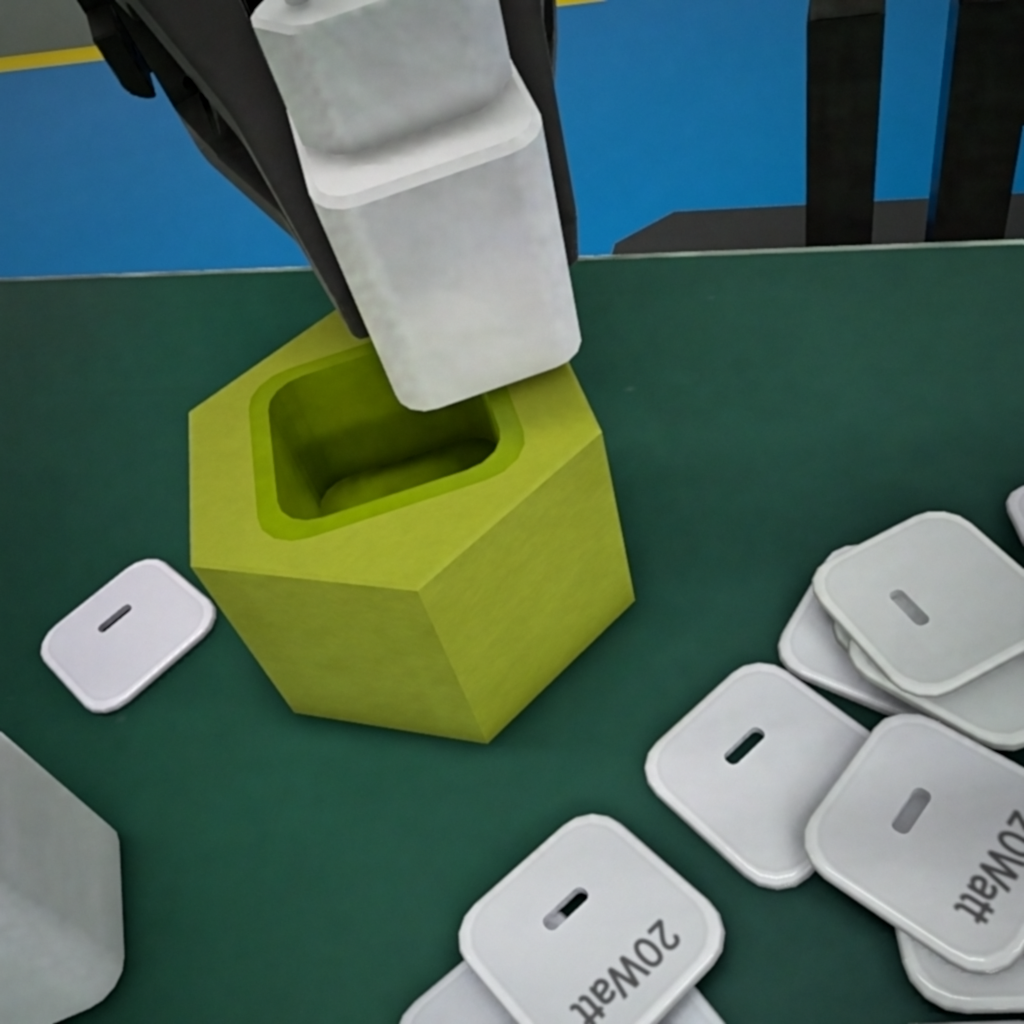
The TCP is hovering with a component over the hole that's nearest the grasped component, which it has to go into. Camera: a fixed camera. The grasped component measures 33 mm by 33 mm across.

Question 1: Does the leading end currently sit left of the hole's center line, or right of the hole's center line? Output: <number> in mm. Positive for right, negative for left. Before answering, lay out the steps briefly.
Leading end at (473,325), hole at (378,419)
Gap along the axis ≈ 4.1 mm
Pushed straight in, it lands at (478,343)
Its miss has a component of 119.6 px right
Scale that way ≈ 5.7 px/mm
Offset = 119.6 / 5.7 = 21.0 mm
=> 21.0

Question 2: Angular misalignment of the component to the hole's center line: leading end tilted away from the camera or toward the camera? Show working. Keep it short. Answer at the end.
If it were straight, the component would be seen about 55° from end-on
It's seen about 46° from end-on
Its top leans 55 - 46 = 9° toward the camera, so its leading end points away from the camera
=> away

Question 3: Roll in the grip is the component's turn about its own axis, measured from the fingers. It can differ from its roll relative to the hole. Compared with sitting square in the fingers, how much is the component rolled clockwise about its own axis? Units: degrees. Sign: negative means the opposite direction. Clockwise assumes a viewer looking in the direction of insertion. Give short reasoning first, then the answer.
Across its leading end, its midline runs from (384,355) to (561,294)
Square in the fingers, that would run from (385,356) to (560,294)
So it's rolled about 1° clockwise
=> 1

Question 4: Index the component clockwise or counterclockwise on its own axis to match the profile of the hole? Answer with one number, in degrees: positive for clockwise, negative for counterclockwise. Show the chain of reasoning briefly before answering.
Across its leading end, its midline runs from (384,355) to (561,294)
Matched to the hole, that would run from (384,355) to (561,295)
So it's rolled about 1° counterclockwise
=> 1

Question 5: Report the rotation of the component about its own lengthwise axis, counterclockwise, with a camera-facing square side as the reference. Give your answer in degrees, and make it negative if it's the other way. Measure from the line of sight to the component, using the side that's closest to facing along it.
3

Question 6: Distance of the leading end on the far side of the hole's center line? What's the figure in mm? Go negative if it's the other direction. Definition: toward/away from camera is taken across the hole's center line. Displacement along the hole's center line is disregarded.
11.0

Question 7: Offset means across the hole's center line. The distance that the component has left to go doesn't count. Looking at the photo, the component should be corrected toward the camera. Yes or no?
Yes

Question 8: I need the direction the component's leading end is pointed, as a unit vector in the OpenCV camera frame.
[0.18, 0.55, 0.82]

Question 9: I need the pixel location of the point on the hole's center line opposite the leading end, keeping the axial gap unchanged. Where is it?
(370,401)
